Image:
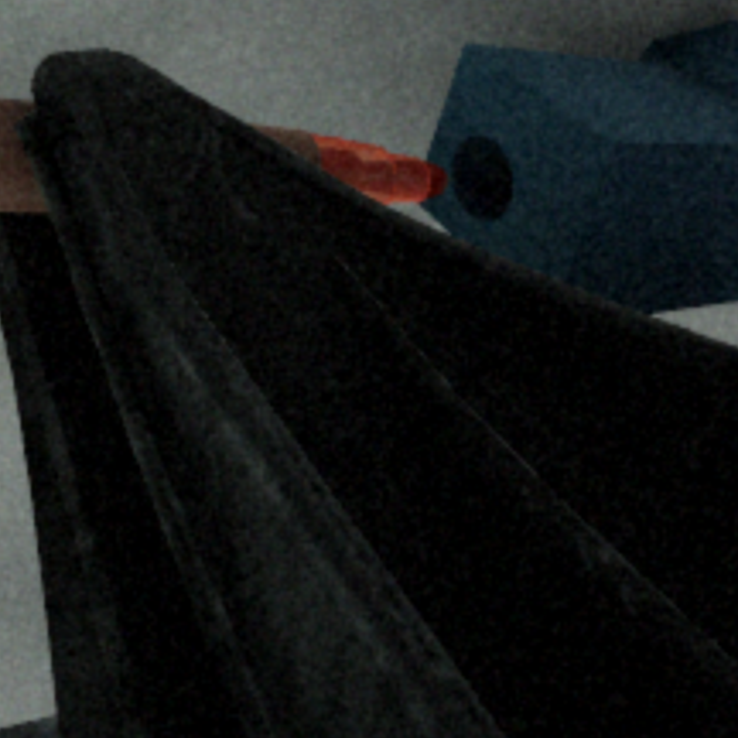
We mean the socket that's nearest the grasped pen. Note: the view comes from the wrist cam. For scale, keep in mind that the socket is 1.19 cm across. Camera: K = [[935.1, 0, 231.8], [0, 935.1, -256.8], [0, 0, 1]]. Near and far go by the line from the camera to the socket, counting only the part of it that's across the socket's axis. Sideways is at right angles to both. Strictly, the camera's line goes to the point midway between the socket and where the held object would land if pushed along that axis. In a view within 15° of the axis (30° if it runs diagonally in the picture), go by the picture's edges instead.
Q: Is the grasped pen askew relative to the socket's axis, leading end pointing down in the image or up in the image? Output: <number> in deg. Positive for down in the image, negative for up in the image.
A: 3

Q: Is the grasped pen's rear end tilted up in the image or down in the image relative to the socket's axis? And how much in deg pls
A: 3 deg up

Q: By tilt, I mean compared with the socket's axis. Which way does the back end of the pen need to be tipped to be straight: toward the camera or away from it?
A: The back end needs to be tipped toward the camera.

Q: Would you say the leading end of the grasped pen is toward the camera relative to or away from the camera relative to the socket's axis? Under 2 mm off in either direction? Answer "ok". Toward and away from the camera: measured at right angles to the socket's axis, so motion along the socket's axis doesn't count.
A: ok
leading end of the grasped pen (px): x=446, y=180
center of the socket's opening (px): x=481, y=177
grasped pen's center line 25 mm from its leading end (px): x=309, y=171
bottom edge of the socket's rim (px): x=486, y=221
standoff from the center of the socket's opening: 7.9 mm
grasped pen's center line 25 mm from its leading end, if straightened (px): x=316, y=181
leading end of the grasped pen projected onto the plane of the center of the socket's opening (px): x=482, y=179
